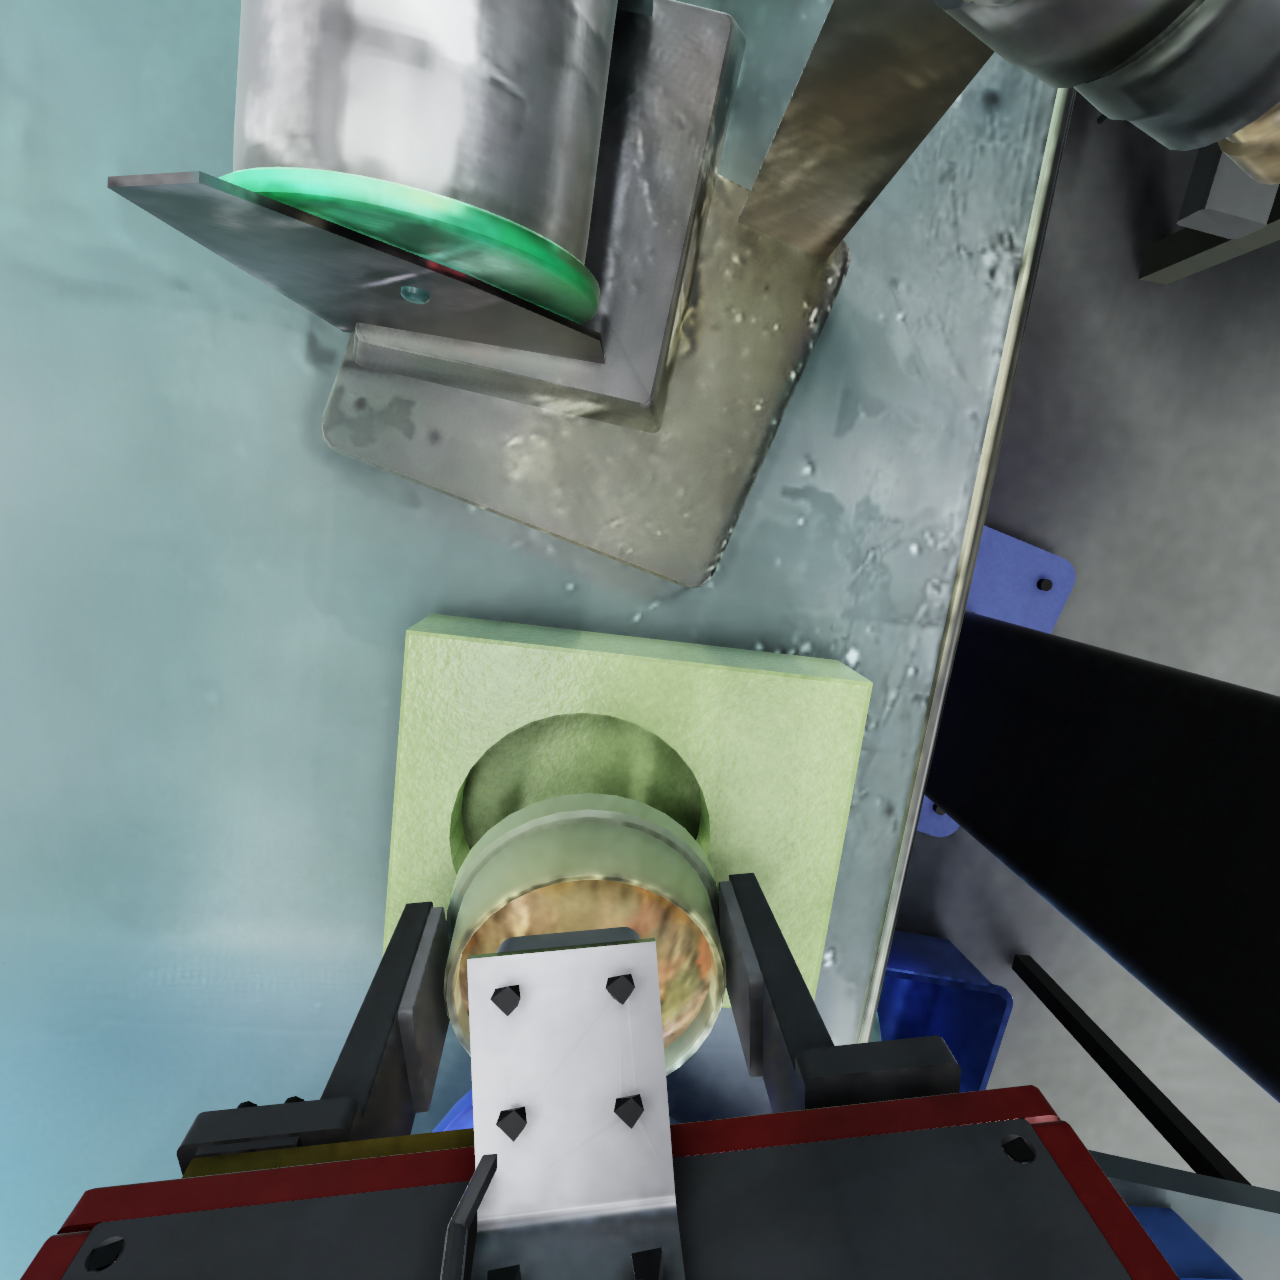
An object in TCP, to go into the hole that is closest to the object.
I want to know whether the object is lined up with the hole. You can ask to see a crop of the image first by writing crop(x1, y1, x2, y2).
crop(300, 560, 840, 1100)
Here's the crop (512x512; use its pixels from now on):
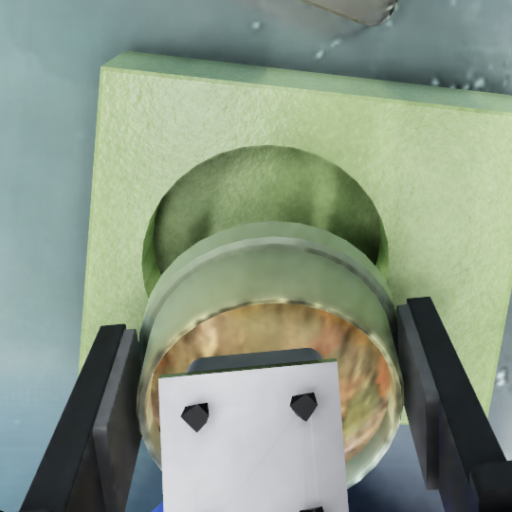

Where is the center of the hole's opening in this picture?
(266, 264)

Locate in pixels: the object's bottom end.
(271, 331)

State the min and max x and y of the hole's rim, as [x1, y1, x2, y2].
[142, 145, 388, 375]

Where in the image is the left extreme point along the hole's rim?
(141, 261)

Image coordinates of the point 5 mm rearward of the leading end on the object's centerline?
(271, 342)

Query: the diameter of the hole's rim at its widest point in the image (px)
247

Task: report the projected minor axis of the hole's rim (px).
229

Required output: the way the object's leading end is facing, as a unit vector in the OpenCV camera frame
[-0.08, -0.30, 0.95]

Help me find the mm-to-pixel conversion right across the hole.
3.3

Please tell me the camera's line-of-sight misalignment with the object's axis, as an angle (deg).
37.5

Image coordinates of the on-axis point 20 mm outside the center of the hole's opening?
(264, 296)

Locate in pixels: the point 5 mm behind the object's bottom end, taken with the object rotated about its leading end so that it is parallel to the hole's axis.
(271, 340)

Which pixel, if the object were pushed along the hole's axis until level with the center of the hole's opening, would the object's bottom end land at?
(271, 314)

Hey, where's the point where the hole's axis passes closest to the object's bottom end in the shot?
(265, 278)

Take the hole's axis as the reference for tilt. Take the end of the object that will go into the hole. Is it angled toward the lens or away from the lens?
Toward the lens

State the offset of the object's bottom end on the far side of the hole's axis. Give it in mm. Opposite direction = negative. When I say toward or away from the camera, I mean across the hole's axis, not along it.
+16.5

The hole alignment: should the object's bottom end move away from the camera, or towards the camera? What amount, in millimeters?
16.5 mm towards

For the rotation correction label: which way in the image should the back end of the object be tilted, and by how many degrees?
Left, 1.7°

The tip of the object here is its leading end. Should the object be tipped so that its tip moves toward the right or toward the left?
Its tip should move toward the right.
